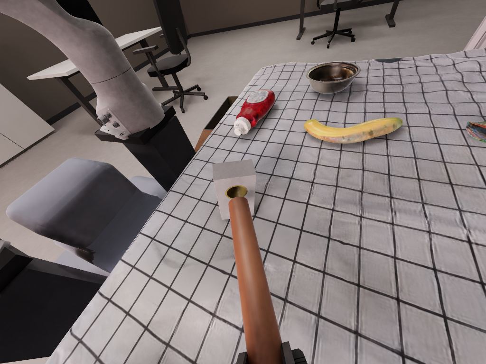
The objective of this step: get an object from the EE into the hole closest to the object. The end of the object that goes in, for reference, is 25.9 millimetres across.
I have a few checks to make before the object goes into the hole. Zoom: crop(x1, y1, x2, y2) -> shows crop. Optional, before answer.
crop(160, 160, 280, 280)
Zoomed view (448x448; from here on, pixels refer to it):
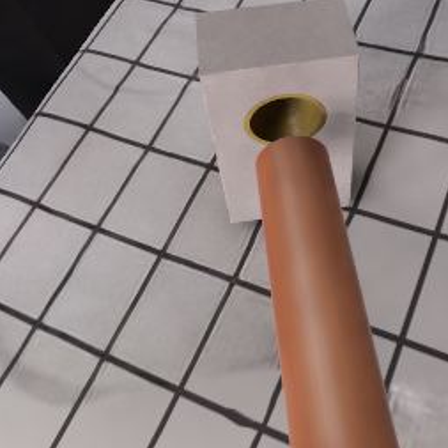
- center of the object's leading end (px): [291, 159]
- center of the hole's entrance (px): [285, 120]
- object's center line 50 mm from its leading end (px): [315, 286]
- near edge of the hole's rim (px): [281, 98]
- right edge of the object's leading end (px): [328, 152]
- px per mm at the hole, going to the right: 2.7
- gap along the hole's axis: 17 mm
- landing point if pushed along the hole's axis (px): [285, 120]
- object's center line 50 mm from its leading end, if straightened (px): [314, 297]

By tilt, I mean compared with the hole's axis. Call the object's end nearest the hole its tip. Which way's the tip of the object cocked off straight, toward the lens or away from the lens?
Away

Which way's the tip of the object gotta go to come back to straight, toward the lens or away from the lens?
Toward
